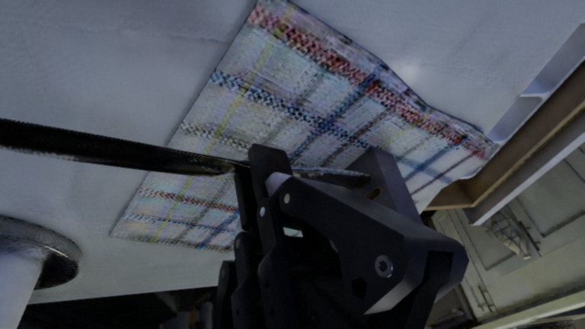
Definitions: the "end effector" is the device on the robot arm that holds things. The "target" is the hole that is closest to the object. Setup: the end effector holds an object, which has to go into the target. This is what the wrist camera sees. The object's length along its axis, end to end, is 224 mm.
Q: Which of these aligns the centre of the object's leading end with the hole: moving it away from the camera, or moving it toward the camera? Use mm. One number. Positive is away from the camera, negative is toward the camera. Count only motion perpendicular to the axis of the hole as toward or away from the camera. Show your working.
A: Leading end at x=366, y=183, hole at x=369, y=197
Gap along the axis ≈ 1.9 mm
Pushed straight in, it lands at x=367, y=183
Its miss has a component of 6.0 px away from the camera
Scale that way ≈ 0.97 px/mm
Offset = 6.0 / 0.97 = 6.2 mm
Answer: -6.2

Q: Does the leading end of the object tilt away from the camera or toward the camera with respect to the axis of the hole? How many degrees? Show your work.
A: Leading end at x=366, y=183
50 mm back along its center line: x=319, y=175
If it were straight, that would be at x=315, y=165
The difference has a component of 6.3 px toward the camera
At about 0.86 px/mm, that's 6.3 / 0.86 = 7.3 mm
Its tail end leans asin(7.3 / 50) = 8° that way, so its leading end points away from the camera
Answer: Away, 8°

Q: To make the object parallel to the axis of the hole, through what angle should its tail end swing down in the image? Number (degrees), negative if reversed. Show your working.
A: Leading end at x=366, y=183
50 mm back along its center line: x=319, y=175
If it were straight, that would be at x=315, y=165
The difference has a component of 8.6 px down in the image
At about 1.49 px/mm, that's 8.6 / 1.49 = 5.8 mm
Its tail end leans asin(5.8 / 50) = 7° that way, so its leading end points up in the image
Answer: -7
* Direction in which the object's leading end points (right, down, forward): [0.78, 0.13, 0.62]
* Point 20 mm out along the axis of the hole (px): x=350, y=191
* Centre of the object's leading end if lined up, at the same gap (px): x=368, y=196
